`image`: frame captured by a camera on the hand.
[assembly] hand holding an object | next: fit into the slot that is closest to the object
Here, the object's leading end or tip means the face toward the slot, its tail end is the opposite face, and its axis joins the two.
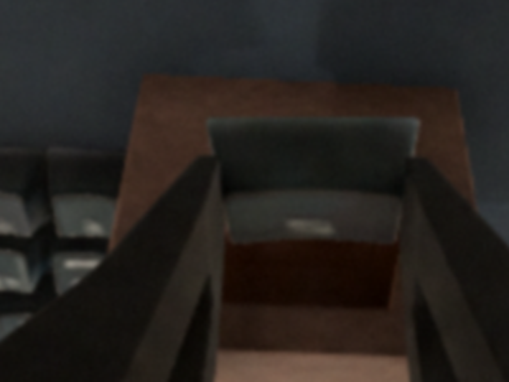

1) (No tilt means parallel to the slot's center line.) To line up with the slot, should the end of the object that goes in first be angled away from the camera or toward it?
toward

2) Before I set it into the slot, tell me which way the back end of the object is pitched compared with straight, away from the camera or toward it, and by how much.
Toward the camera by 5°

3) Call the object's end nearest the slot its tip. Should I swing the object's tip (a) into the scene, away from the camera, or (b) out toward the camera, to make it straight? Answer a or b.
b

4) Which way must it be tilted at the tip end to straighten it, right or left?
left
